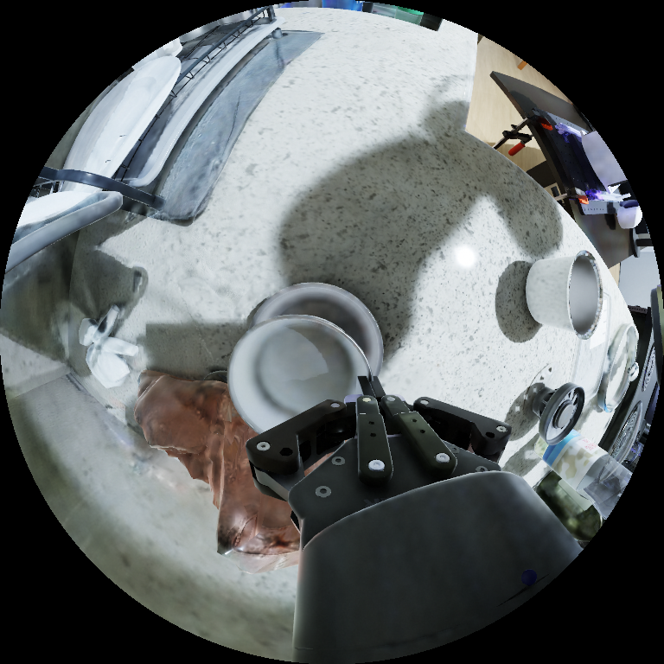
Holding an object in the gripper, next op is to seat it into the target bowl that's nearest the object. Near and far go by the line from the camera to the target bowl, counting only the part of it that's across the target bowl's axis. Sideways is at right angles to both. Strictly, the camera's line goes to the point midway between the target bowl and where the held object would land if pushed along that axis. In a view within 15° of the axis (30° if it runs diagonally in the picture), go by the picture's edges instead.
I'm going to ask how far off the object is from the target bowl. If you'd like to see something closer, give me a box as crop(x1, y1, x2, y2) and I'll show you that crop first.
crop(190, 230, 450, 490)
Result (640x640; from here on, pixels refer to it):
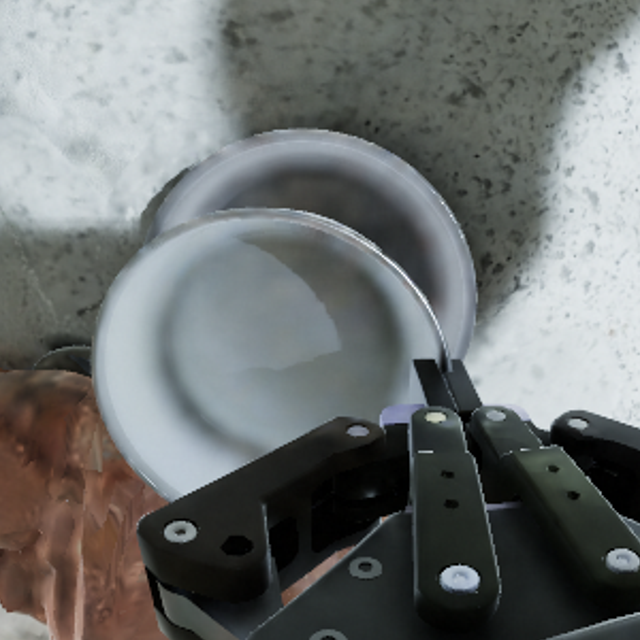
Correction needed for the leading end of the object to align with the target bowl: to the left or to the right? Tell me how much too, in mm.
right, 1.1 mm
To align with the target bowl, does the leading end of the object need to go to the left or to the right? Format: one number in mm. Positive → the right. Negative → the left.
+1.1
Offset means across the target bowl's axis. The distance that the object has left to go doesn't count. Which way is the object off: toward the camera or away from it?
Away from the camera, 12.3 mm.
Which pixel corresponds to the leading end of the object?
[283, 345]
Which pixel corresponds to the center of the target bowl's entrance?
[301, 307]
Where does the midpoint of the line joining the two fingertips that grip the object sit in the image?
[433, 387]
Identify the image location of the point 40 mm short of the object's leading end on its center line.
[264, 394]
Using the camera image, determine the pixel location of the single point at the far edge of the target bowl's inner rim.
[248, 441]
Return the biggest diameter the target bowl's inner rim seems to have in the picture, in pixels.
325 px
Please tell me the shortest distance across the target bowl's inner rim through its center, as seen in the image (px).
310 px
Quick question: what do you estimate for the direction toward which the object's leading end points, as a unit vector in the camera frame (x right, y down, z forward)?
[0.03, -0.20, 0.98]
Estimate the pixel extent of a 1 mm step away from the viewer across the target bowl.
2.5
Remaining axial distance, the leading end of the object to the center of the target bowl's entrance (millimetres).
Can't tell exactly at this size: probably 5 to 27 mm. A closer look would help.
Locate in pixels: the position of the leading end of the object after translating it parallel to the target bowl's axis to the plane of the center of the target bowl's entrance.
[287, 334]
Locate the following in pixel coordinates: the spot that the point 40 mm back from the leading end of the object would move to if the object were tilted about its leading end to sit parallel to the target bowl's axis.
[264, 391]
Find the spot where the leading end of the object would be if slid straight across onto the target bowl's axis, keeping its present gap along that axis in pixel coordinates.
[297, 317]
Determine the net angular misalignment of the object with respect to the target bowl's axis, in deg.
2°
